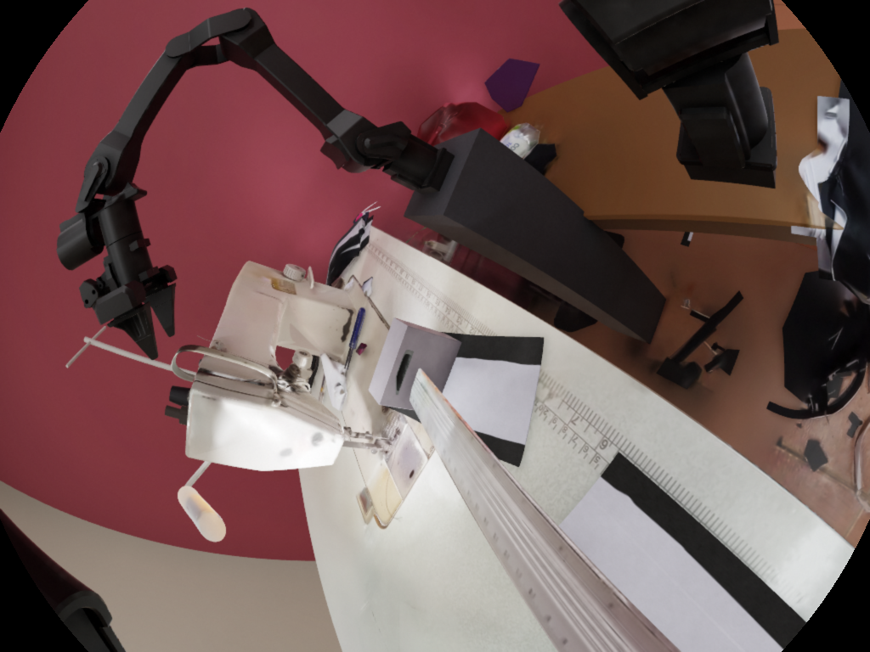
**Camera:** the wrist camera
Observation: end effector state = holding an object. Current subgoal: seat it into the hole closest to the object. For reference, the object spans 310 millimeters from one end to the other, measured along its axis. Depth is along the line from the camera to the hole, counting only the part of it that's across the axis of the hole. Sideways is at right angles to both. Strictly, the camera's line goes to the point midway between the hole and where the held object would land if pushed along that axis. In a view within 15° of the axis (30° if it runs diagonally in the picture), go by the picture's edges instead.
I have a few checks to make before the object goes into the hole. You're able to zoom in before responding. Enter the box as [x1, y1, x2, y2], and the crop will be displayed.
[370, 300, 500, 430]
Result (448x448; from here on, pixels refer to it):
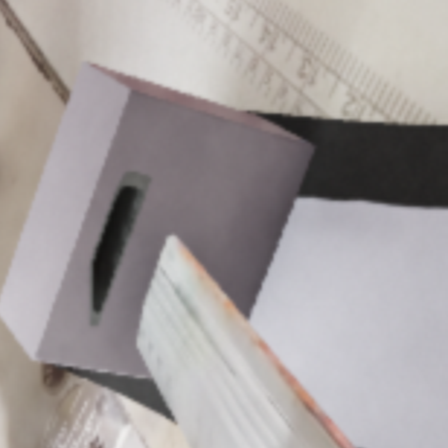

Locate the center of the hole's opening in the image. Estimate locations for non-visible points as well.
(109, 249)

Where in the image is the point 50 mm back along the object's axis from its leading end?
(201, 365)

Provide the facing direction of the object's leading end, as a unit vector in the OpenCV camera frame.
[-0.25, -0.14, 0.96]

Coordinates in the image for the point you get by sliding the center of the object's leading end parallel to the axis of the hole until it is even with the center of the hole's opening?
(133, 270)

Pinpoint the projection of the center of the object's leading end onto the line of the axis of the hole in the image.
(129, 268)

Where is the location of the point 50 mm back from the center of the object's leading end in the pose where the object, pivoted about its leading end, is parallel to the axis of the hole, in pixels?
(254, 382)

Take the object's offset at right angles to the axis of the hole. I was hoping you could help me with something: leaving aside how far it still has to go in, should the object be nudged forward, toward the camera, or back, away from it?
forward

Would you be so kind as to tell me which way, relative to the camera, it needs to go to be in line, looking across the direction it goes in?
Toward the camera

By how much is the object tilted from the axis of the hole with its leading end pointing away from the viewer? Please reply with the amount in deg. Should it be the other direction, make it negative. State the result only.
14

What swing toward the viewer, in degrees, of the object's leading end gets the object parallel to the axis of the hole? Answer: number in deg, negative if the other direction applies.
14
